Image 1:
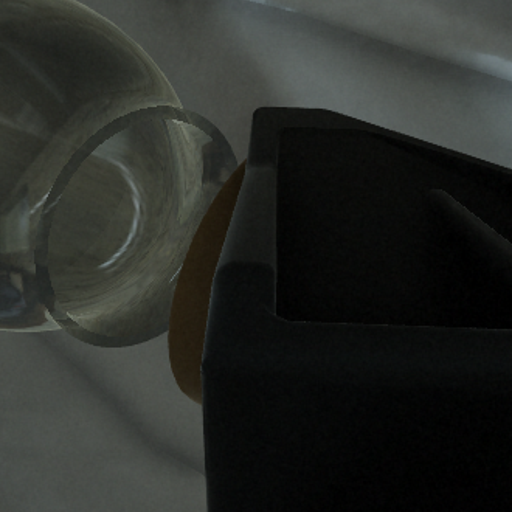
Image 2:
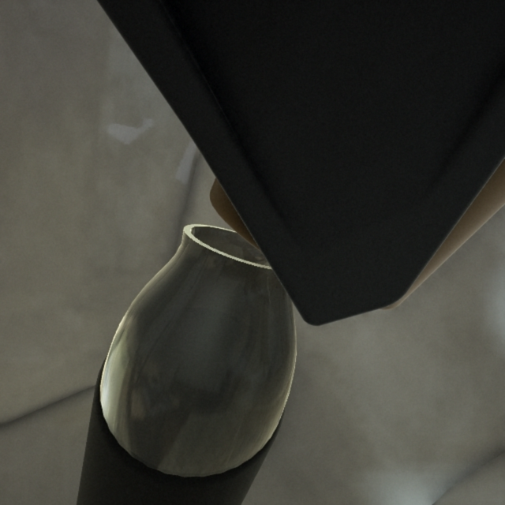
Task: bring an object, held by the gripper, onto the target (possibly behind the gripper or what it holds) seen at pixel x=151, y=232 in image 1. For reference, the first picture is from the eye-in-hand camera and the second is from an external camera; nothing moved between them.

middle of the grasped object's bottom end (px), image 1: [260, 267]
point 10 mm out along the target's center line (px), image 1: [191, 253]
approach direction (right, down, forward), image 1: [-0.71, -0.34, 0.62]
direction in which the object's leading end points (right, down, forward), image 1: [-0.82, -0.36, 0.44]
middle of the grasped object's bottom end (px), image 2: [297, 239]
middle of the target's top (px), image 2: [244, 243]
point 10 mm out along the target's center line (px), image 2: [253, 216]
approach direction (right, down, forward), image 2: [-0.32, 0.92, 0.24]
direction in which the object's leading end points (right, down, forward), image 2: [-0.46, 0.81, 0.36]
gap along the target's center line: 8.7 mm
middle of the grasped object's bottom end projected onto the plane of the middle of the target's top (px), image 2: [285, 268]
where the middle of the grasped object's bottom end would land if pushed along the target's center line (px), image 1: [226, 250]
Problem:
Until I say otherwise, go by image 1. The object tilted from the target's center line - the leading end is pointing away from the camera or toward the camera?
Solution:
toward
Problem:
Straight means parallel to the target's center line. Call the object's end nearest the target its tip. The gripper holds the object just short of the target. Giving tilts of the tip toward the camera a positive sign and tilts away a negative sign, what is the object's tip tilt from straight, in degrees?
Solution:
+12°
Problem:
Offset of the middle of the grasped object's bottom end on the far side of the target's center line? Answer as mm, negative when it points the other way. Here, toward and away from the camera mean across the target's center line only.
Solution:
18.6
